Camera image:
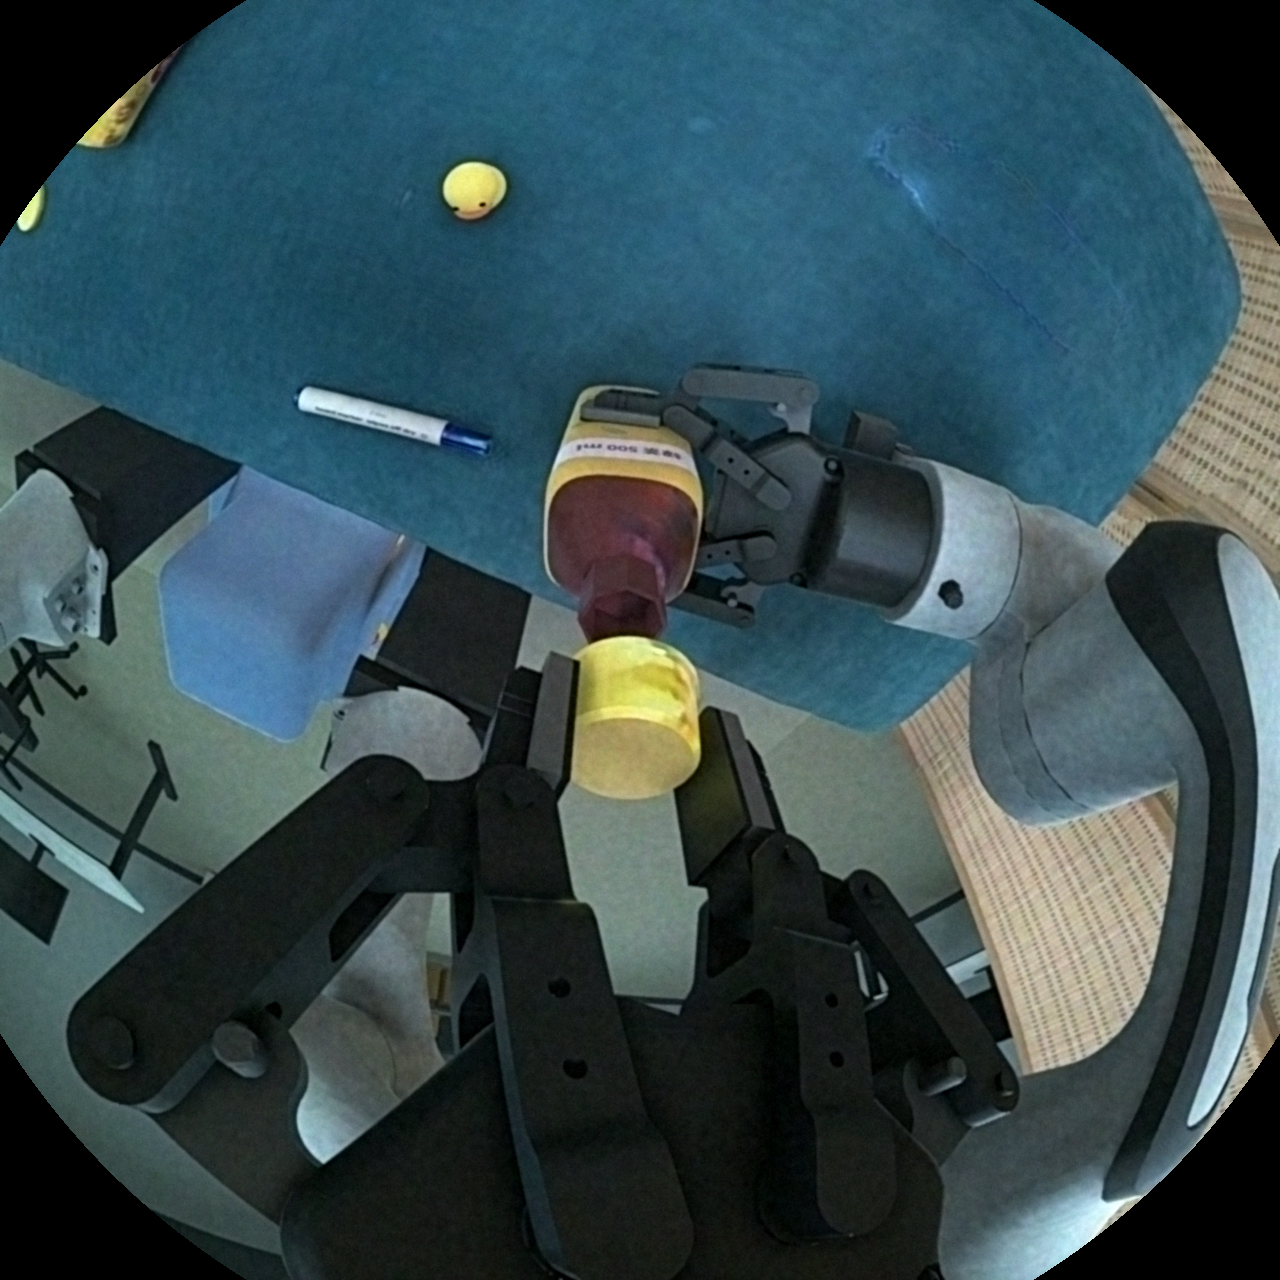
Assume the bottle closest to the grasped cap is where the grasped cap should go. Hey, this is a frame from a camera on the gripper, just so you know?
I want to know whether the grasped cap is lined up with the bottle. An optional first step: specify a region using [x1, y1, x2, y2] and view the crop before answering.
[460, 520, 810, 870]
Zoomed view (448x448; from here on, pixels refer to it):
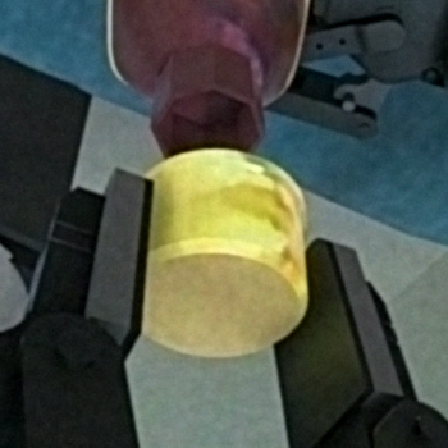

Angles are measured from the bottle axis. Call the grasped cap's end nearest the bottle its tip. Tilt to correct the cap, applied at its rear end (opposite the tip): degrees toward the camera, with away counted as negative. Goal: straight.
-2.2°

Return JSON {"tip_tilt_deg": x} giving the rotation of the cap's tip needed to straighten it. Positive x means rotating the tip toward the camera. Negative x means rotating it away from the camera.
{"tip_tilt_deg": 2.2}

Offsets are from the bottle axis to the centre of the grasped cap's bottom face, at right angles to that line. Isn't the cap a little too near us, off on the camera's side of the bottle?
Yes

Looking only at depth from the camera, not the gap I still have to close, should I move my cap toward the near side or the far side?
Toward the far side.

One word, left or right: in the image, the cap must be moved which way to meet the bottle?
left

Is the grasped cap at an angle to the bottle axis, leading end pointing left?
no

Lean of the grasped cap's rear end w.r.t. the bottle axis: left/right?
left
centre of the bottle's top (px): (208, 132)
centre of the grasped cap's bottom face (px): (217, 216)
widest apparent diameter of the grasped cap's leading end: 176 px
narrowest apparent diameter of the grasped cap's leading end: 127 px
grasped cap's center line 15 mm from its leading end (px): (216, 276)
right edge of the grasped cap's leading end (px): (305, 216)
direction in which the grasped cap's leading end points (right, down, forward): [0.00, -0.61, 0.79]
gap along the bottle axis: 37.6 mm
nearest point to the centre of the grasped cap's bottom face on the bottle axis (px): (209, 249)
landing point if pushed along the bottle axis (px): (215, 100)
